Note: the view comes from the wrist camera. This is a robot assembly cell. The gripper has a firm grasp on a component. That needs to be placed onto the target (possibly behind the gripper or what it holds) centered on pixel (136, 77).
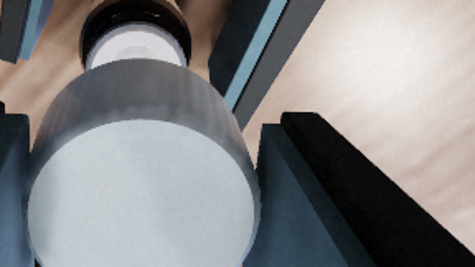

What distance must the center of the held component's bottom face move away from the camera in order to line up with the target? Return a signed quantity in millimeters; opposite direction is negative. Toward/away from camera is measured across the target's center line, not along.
-2
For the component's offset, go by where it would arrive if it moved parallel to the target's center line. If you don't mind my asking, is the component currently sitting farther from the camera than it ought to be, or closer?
farther
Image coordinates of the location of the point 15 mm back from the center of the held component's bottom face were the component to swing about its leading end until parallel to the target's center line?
(140, 210)
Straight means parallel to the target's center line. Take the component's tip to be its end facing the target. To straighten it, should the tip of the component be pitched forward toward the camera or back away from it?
The tip should be pitched back away from the camera.
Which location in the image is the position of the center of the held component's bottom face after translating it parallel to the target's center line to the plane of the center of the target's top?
(135, 88)
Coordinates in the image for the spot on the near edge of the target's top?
(134, 30)
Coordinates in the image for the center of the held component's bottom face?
(138, 156)
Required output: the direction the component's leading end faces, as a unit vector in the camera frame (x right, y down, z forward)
[0.01, -0.46, 0.89]
